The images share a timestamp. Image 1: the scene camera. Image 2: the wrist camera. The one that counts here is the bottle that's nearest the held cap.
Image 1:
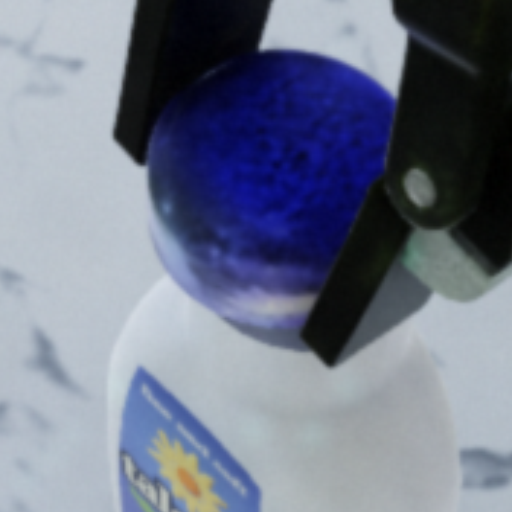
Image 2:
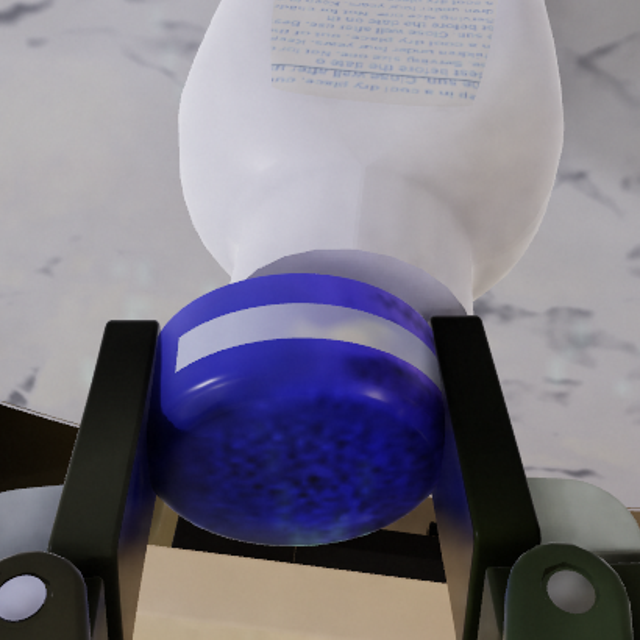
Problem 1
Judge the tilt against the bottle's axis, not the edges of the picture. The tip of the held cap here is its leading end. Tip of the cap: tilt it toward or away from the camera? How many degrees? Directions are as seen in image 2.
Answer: Away, 5°

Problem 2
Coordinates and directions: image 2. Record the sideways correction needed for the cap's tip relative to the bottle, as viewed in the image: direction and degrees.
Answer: Right, 7°

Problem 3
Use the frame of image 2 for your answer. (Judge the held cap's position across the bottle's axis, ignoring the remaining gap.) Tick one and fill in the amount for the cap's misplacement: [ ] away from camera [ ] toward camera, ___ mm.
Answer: Away from camera, 0.9 mm

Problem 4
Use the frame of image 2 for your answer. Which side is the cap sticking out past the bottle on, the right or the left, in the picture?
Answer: left

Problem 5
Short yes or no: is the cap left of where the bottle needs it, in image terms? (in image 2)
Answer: Yes
